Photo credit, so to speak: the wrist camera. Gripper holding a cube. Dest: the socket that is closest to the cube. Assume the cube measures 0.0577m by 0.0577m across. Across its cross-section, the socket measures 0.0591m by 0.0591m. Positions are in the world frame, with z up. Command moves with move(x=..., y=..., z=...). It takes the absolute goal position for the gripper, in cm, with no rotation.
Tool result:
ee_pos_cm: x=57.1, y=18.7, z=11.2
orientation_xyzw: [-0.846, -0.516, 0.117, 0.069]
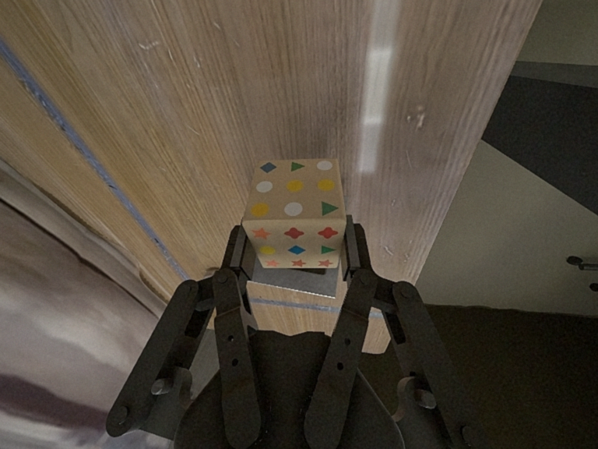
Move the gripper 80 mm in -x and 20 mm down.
move(x=49.1, y=18.7, z=9.2)
